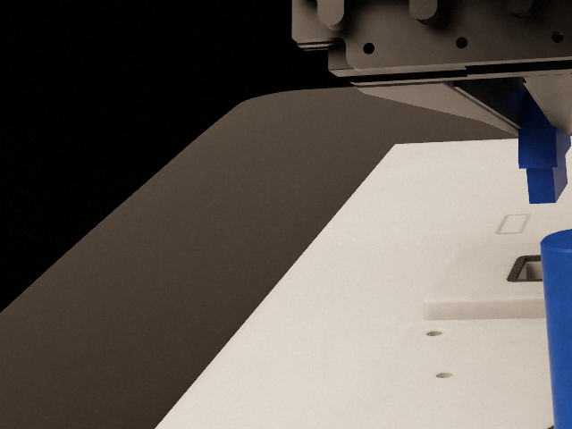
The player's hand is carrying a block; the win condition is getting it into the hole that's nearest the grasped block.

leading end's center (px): (548, 193)
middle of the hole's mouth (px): (534, 268)
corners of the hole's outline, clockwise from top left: (525, 257), (553, 256), (543, 278), (514, 279)
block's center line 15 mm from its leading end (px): (543, 136)
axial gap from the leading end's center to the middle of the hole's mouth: 21.9 mm
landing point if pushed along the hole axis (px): (554, 275)
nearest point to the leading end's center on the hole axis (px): (528, 186)
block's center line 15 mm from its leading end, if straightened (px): (544, 136)

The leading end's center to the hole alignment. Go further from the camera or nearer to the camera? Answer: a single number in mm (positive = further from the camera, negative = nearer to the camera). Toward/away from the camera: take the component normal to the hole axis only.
8.3

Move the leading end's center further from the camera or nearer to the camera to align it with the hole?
further

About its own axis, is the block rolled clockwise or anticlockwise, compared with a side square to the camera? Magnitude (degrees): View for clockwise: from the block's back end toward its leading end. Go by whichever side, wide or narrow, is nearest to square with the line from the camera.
11.4° clockwise

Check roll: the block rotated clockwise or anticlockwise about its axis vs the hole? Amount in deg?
2.8° clockwise

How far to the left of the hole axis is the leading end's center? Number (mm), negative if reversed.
-5.1

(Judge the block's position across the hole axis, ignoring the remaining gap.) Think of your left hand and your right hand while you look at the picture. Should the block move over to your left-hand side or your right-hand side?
It should move over to the left-hand side.

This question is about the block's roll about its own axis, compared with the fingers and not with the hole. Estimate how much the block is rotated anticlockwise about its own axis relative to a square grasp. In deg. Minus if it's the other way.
-1.2
